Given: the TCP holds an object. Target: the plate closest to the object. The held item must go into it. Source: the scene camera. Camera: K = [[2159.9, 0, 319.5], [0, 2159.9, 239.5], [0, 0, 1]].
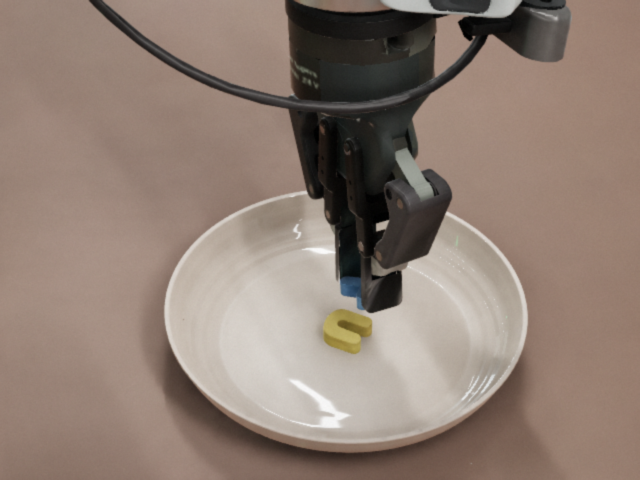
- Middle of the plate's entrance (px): (346, 308)
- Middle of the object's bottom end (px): (368, 295)
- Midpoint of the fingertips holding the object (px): (367, 294)
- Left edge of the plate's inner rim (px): (170, 302)
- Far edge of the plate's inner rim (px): (350, 192)
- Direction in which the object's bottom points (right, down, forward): [0.05, 0.84, 0.54]
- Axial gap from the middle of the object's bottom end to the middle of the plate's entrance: 8 mm
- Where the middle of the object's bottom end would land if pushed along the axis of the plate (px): (368, 305)

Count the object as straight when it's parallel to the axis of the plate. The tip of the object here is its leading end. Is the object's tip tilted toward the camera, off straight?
Yes.

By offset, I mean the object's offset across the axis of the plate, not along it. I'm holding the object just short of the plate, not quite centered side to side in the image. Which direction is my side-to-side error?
Rightward.

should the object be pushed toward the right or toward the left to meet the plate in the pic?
toward the left

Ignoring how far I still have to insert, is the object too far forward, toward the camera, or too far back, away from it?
It's too far back.
